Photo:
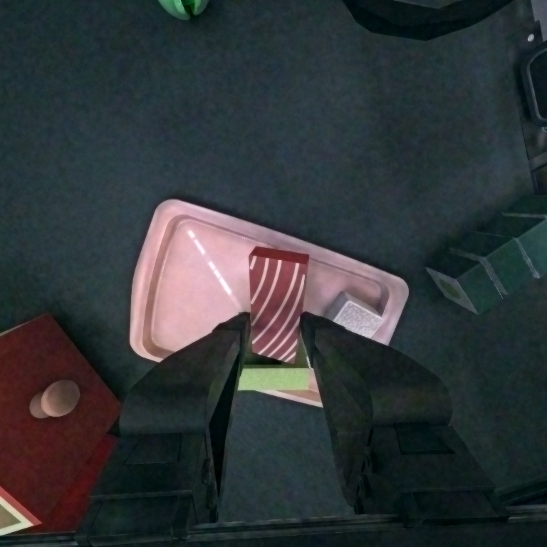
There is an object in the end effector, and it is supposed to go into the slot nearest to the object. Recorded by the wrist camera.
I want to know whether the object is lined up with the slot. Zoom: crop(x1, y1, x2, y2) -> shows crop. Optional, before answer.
crop(200, 200, 400, 400)
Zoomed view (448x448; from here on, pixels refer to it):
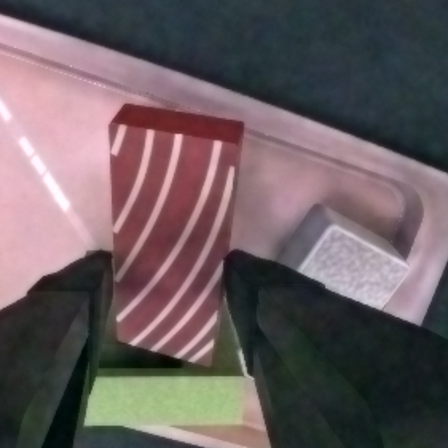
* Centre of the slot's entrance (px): (131, 355)
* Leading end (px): (167, 341)
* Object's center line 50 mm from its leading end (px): (173, 206)
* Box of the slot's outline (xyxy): [78, 343, 183, 368]
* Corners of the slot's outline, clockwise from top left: (83, 344), (181, 343), (183, 368), (78, 368)
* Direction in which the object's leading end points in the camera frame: [-0.02, 0.82, 0.57]
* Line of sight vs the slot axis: 53°
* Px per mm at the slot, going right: 3.5
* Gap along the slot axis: 3.3 mm
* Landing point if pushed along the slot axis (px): (167, 351)
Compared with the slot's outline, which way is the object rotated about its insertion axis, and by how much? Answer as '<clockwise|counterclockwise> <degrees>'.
clockwise 17
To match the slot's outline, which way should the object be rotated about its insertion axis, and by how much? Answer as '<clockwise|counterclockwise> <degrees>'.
counterclockwise 17
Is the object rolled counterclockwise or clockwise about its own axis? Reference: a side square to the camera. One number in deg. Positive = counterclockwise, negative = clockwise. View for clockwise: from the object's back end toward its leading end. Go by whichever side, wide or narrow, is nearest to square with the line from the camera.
-14
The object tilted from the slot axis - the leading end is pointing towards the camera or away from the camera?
Away
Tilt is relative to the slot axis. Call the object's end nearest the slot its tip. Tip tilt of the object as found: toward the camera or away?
As found, the tip is tilted 17° away from the camera.
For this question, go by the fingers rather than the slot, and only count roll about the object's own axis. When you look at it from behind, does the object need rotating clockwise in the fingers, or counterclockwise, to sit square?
counterclockwise
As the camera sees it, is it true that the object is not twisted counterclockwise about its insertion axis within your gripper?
Yes
